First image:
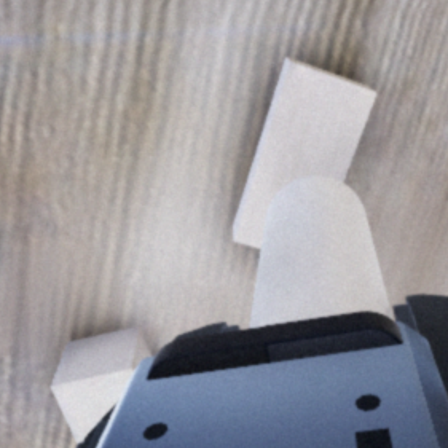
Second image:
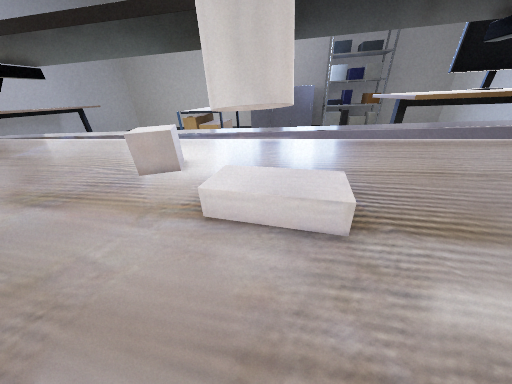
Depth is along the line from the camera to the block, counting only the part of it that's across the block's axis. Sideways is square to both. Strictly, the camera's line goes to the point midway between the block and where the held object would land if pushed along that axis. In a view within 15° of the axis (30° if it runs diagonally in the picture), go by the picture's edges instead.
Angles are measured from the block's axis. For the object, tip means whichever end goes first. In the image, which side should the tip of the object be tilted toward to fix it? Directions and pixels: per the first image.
Left

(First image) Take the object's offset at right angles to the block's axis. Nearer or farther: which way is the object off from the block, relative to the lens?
Farther

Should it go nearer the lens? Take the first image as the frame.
Yes

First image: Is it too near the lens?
No
